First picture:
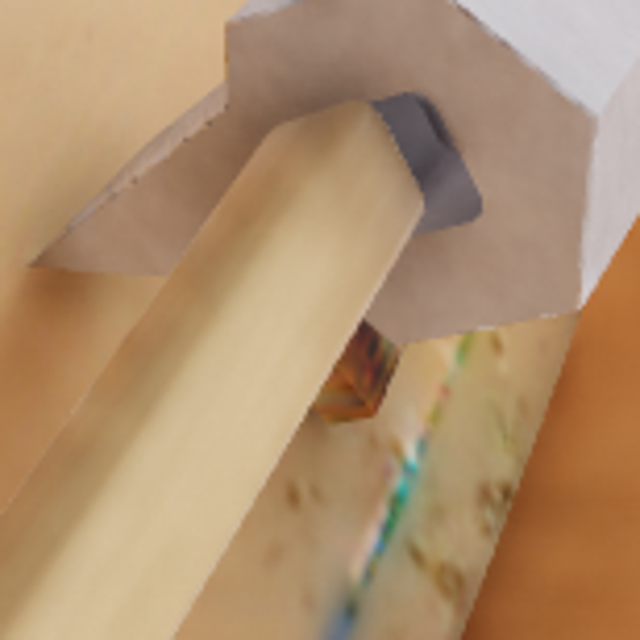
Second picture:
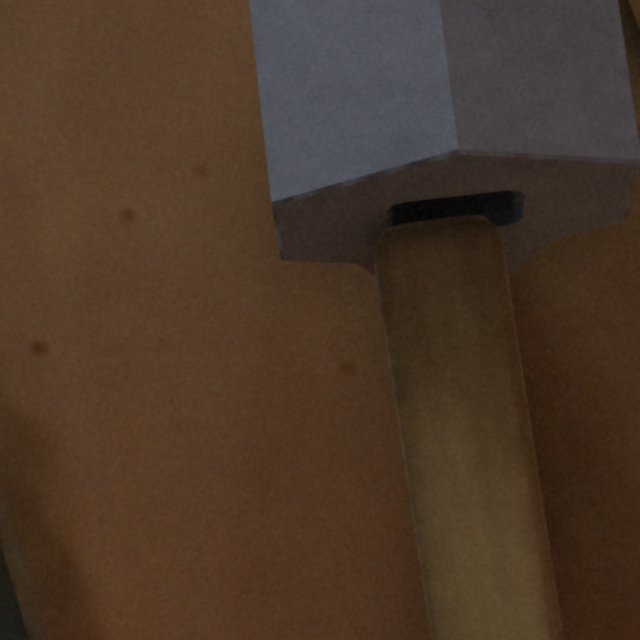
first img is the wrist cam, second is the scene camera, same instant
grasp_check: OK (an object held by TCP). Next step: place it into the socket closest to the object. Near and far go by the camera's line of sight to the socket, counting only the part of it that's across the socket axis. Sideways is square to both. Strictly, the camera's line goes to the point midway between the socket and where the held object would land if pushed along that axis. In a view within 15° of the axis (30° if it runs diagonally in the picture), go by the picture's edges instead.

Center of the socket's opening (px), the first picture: x=401, y=168
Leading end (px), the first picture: x=352, y=162
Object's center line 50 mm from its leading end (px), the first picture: x=220, y=367
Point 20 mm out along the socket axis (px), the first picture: x=339, y=244
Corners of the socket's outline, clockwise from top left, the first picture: x=311, y=119, x=425, y=86, x=491, y=218, x=377, y=244
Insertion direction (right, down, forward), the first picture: [0.51, -0.57, 0.65]
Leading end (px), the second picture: x=435, y=238
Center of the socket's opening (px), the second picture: x=455, y=214
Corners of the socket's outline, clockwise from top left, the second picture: x=386, y=204, x=526, y=188, x=522, y=223, x=388, y=239
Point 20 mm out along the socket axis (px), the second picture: x=472, y=342
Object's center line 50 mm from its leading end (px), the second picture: x=484, y=552
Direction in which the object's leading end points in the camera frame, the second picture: [-0.14, -0.91, 0.39]
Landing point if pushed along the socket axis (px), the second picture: x=433, y=227
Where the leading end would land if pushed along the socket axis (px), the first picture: x=357, y=156
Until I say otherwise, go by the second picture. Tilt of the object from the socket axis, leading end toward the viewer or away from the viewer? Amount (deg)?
Away, 7°
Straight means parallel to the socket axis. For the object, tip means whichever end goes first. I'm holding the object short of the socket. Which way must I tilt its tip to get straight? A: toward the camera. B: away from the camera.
A
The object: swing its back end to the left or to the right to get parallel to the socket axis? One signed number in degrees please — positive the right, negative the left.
-2
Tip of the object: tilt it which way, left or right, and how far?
2° to the right
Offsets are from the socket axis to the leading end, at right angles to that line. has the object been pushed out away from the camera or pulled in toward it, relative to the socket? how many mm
pushed out away from the camera, 5.6 mm
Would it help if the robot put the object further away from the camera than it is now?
No
